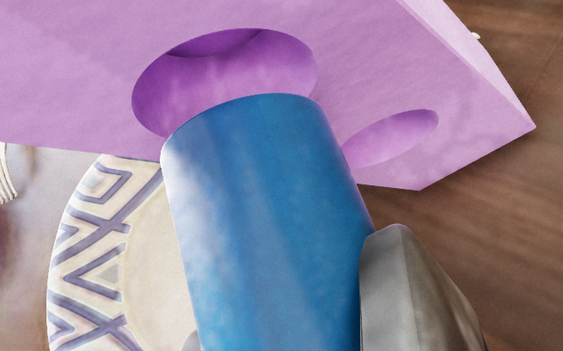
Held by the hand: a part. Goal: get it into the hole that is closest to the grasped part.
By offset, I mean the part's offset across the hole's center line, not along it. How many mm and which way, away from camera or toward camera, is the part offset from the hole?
4.7 mm away from the camera.
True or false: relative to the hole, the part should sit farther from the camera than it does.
False
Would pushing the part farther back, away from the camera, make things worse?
Yes
